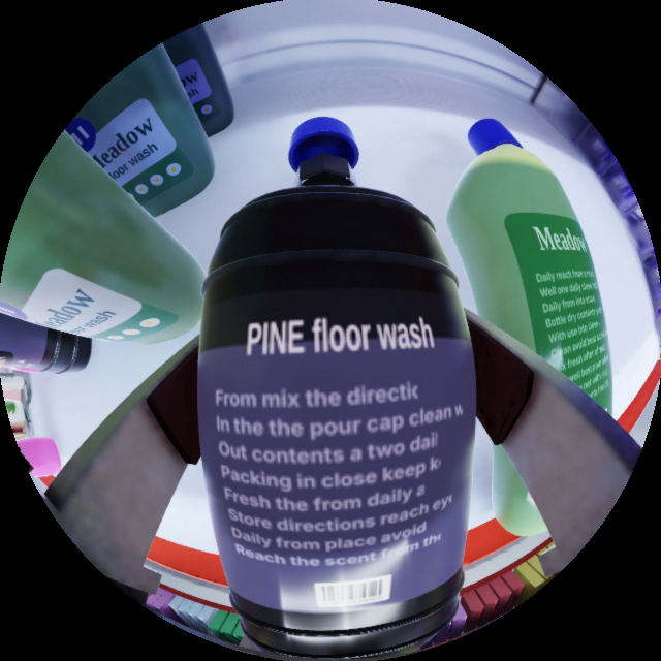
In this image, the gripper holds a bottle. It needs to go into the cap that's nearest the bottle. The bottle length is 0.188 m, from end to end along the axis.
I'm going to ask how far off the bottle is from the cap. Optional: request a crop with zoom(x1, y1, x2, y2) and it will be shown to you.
zoom(160, 80, 490, 410)
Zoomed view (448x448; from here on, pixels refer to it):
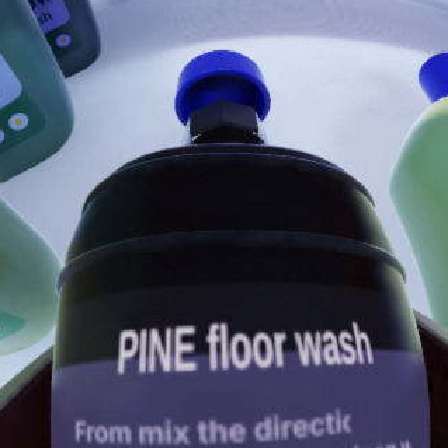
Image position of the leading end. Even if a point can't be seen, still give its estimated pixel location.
(223, 133)
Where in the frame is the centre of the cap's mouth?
(222, 106)
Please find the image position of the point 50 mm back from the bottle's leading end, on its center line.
(231, 254)
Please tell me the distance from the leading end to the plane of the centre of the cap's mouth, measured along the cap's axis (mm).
10.8 mm
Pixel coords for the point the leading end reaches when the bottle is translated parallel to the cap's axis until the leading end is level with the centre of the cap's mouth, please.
(222, 113)
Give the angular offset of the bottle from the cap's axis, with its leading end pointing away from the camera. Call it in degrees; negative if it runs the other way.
9
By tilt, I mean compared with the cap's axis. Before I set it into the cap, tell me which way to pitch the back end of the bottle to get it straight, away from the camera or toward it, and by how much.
Away from the camera by 9°
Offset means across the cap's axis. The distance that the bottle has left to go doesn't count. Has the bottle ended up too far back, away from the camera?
Yes
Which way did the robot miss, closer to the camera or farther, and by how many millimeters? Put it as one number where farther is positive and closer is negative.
+3.4 mm
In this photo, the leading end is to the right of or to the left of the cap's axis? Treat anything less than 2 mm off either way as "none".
none
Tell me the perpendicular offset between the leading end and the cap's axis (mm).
3.4 mm
